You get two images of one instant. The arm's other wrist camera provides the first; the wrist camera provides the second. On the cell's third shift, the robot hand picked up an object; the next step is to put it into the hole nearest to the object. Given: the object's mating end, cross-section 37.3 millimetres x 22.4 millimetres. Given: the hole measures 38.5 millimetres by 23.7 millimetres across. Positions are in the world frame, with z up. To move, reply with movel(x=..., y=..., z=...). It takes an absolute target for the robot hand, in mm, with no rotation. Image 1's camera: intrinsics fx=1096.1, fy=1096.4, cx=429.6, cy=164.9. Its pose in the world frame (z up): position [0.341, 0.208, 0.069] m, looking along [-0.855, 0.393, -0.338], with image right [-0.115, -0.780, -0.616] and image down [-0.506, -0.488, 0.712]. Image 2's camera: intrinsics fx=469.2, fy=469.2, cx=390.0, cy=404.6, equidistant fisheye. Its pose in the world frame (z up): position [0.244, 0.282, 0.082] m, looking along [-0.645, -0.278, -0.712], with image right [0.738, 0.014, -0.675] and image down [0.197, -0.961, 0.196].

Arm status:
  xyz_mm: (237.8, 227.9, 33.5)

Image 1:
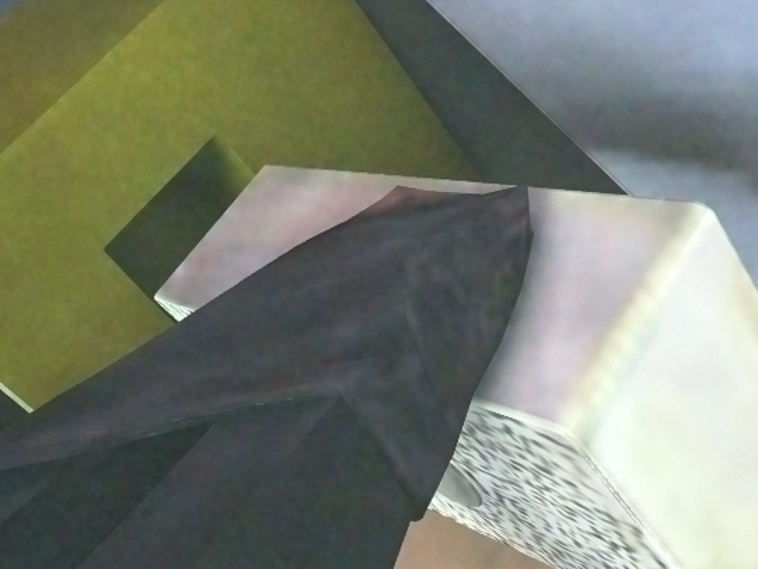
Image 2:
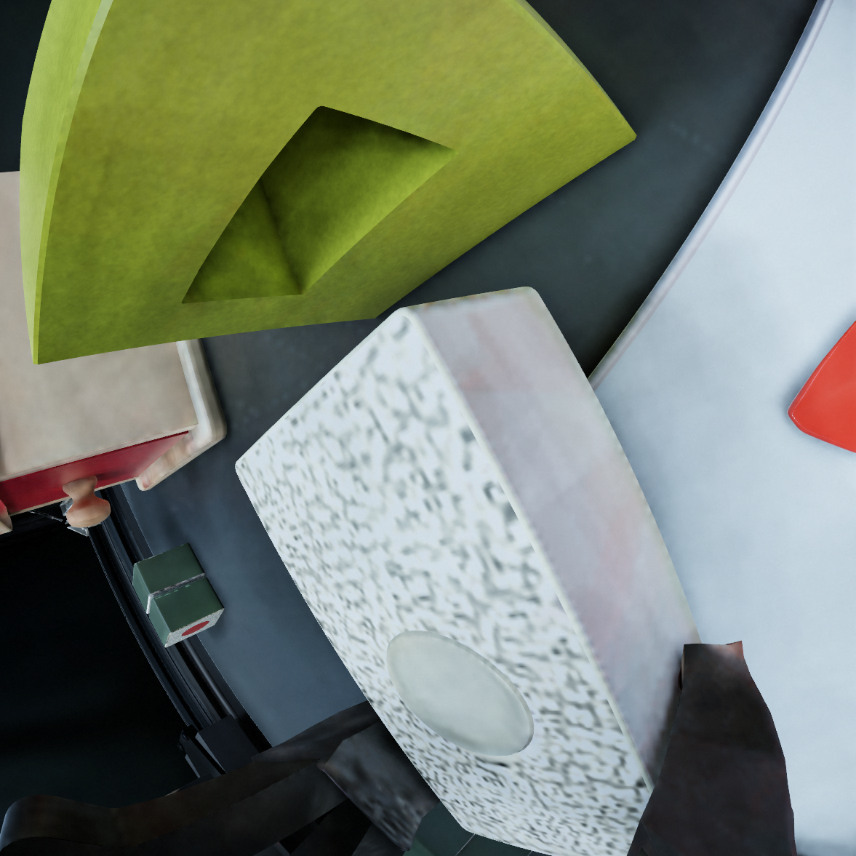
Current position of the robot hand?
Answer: (237.8, 227.9, 33.5)

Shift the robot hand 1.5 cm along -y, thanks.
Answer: movel(x=237.8, y=212.9, z=33.5)
